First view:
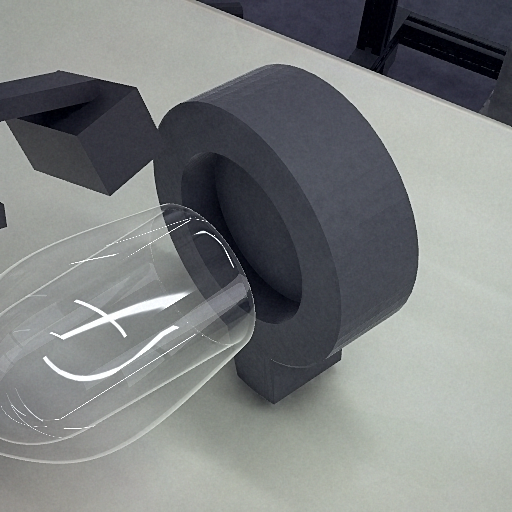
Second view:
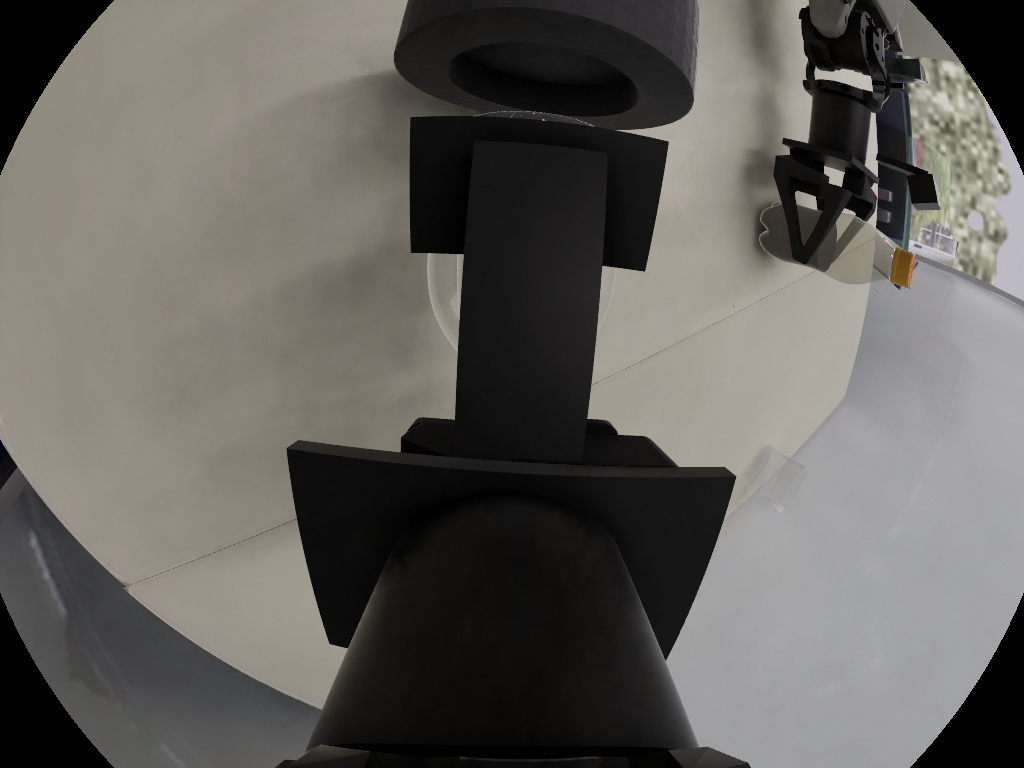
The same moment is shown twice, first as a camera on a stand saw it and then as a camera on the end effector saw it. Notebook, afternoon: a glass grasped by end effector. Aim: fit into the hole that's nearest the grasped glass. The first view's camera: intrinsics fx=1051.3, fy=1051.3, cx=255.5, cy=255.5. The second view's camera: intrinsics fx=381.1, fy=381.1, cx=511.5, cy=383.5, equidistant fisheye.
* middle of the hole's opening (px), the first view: (238, 239)
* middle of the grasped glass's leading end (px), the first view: (200, 277)
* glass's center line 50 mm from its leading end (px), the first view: (84, 346)
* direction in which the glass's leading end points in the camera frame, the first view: [0.72, -0.44, 0.54]
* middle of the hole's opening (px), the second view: (542, 85)
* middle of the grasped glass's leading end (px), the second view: (532, 134)
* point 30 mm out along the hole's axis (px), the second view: (529, 161)
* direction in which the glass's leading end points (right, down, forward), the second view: [0.07, -0.93, -0.37]
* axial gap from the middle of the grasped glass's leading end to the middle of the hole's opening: 18 mm
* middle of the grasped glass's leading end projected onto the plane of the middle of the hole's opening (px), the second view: (539, 90)
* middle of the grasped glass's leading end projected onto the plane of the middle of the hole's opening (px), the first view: (240, 254)
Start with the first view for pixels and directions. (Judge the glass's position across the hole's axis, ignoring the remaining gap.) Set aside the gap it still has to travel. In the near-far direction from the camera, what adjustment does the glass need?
Move it nearer the camera.
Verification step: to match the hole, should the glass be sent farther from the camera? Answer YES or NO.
NO
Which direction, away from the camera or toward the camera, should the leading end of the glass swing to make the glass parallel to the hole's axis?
toward
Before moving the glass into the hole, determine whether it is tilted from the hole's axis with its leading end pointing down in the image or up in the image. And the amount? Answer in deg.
up, 1°
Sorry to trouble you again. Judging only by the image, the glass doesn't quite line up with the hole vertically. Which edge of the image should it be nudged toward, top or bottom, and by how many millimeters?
Top, 5 mm
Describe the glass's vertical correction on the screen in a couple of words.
Move it up
